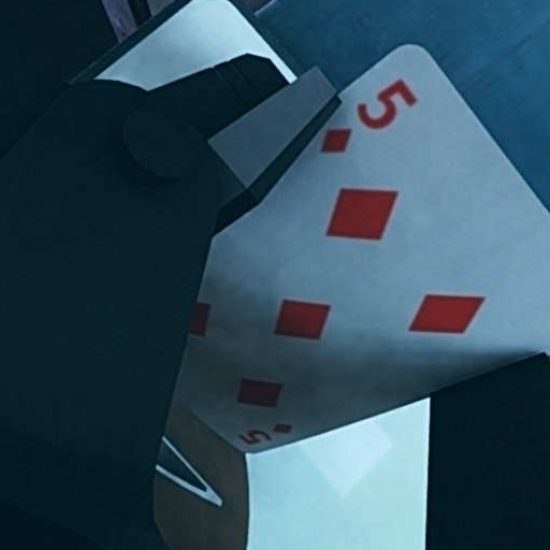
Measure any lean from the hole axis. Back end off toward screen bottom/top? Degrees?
Toward screen bottom, 5.2°
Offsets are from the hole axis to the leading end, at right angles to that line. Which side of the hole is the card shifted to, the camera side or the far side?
The far side, 7.7 mm.
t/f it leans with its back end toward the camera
true
